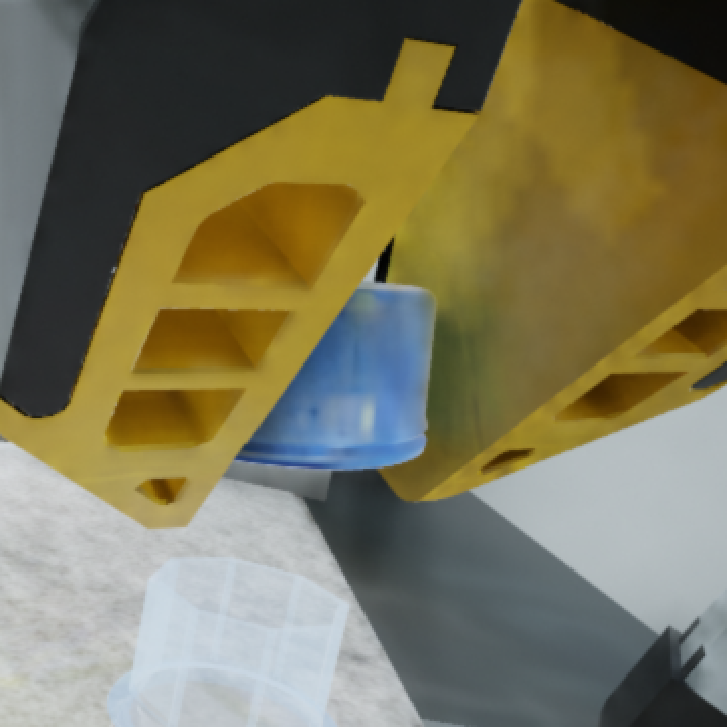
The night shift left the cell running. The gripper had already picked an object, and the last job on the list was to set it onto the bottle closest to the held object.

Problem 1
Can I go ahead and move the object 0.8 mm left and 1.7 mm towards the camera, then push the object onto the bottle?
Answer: No. That move goes the wrong way. Tilt the object's top 6° right and 3° away from the camera, pivoting on its bottom. Shift the object 0.8 mm left and 1.7 mm away from the camera. Then slide it straight on.
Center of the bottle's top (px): [251, 591]
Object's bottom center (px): [289, 438]
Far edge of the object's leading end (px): [292, 415]
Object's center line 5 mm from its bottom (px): [292, 398]
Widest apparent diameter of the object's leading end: 268 px
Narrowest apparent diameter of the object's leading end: 54 px
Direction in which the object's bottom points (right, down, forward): [-0.05, 0.97, 0.25]
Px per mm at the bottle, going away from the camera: 2.5
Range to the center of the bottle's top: 12.1 cm
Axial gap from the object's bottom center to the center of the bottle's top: 20.8 mm
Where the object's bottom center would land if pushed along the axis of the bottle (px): [257, 597]
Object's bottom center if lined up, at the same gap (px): [282, 435]
